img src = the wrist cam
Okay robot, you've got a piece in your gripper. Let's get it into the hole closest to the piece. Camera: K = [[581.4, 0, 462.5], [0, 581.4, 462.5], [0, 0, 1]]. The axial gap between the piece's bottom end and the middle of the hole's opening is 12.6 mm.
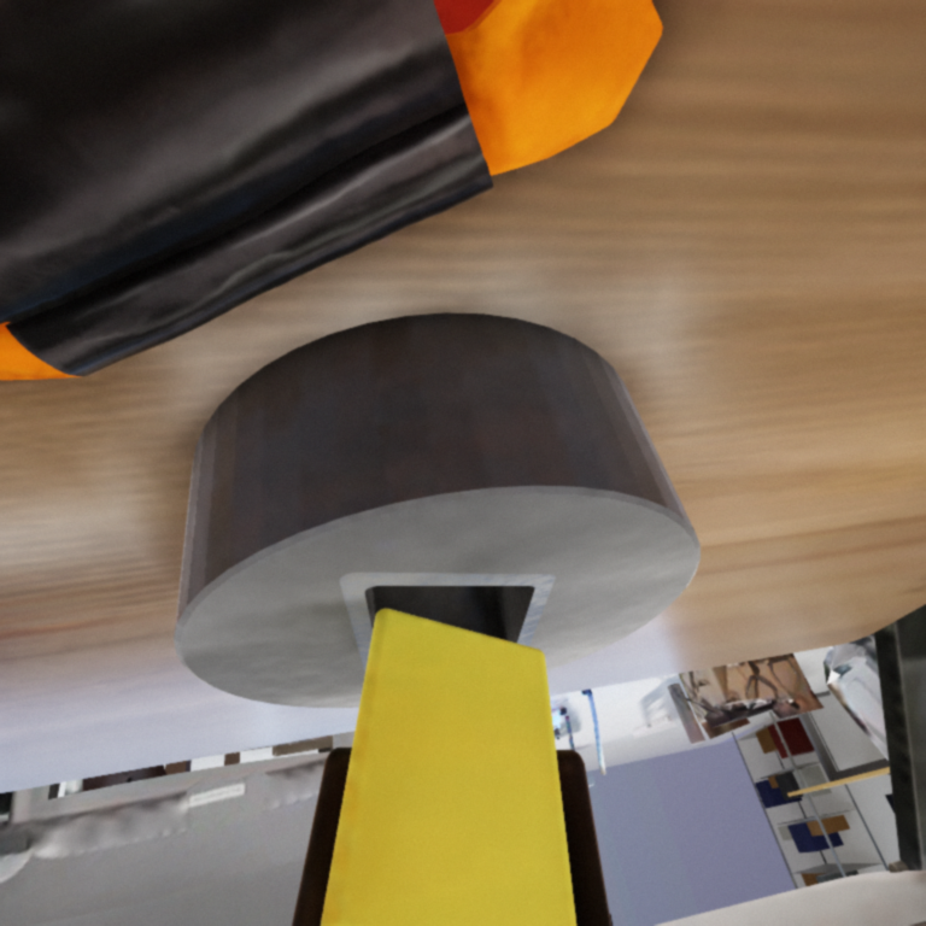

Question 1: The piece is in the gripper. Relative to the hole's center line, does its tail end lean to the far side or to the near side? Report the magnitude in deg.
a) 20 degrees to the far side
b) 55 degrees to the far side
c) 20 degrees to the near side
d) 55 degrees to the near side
c
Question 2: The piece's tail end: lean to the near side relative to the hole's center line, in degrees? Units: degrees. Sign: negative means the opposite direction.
20
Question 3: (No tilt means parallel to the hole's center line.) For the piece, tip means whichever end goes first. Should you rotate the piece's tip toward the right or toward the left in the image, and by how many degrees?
Toward the left, 10°
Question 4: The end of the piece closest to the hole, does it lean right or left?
It leans right.
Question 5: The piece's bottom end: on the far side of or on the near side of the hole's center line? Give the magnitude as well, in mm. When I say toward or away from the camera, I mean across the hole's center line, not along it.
Near side, 0.2 mm
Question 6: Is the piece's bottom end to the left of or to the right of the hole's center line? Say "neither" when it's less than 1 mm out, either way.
neither
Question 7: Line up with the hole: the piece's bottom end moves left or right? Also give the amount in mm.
Right, 0.5 mm
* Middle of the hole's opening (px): [452, 631]
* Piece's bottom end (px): [461, 701]
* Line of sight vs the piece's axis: 57 degrees
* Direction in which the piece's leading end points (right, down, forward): [0.02, -0.57, 0.82]
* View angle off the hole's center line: 71 degrees
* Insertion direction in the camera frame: [-0.18, -0.80, 0.57]
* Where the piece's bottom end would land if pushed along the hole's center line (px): [449, 632]
